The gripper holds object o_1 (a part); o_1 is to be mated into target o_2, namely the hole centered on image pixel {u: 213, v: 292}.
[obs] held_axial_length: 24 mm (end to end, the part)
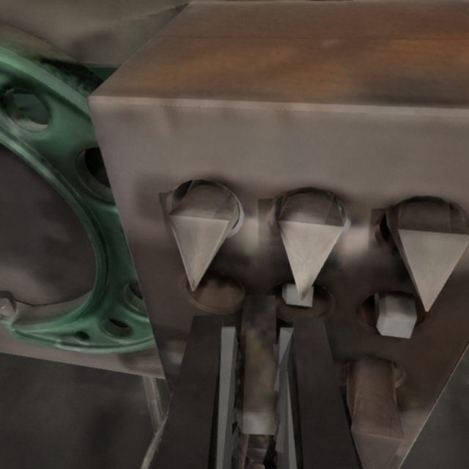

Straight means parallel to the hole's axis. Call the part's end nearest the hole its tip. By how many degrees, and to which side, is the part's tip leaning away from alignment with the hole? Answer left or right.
6.9 degrees, left
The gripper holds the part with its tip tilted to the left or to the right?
The tip is tilted to the left.
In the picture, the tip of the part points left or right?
left
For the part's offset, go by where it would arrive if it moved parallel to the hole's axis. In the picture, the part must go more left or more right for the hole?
More left
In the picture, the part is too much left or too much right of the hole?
Too much right
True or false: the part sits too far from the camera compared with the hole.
False
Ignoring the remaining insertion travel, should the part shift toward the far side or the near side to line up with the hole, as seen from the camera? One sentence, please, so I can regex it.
It should shift toward the far side.
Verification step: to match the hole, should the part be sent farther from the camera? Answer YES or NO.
YES
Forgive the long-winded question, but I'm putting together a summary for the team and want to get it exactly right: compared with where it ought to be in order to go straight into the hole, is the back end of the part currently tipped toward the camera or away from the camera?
Toward
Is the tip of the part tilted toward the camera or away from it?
away
